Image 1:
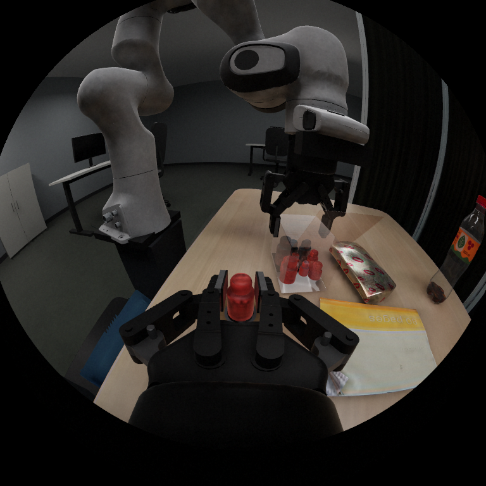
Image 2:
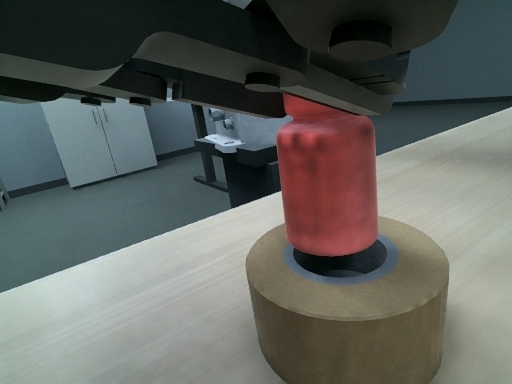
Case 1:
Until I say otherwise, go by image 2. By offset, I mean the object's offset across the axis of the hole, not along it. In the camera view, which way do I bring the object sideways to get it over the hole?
To the right

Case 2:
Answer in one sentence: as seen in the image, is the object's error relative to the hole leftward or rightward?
Its error is leftward.

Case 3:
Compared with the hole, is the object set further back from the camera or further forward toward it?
Further forward
